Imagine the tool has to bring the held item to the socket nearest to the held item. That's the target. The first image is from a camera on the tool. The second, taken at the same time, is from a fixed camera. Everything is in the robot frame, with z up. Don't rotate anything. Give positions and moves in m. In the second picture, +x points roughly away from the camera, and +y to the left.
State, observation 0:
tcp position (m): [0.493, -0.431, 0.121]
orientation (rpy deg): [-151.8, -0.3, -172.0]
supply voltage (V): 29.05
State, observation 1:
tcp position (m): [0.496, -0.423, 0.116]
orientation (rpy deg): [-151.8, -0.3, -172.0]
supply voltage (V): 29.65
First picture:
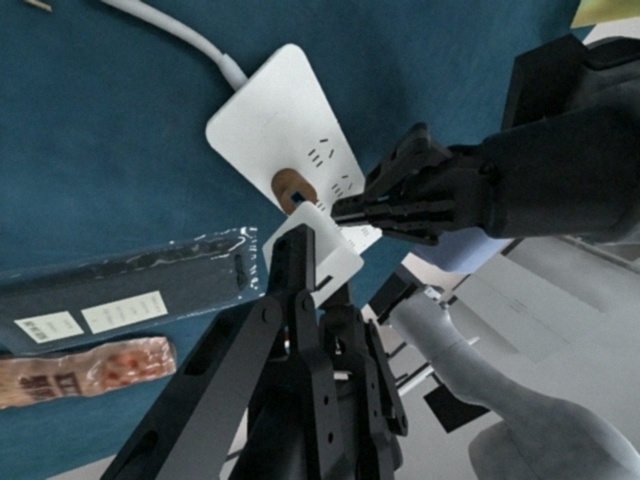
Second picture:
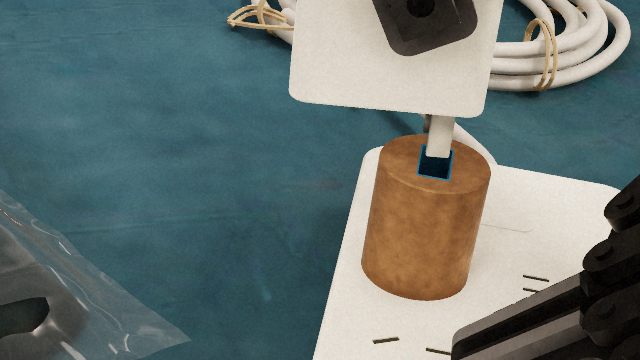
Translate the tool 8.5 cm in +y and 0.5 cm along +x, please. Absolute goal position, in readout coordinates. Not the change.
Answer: [0.501, -0.338, 0.116]
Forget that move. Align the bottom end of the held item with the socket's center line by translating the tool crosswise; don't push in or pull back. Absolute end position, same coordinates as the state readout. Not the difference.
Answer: [0.498, -0.424, 0.116]
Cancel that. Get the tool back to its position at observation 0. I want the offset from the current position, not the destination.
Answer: [-0.003, -0.008, 0.005]
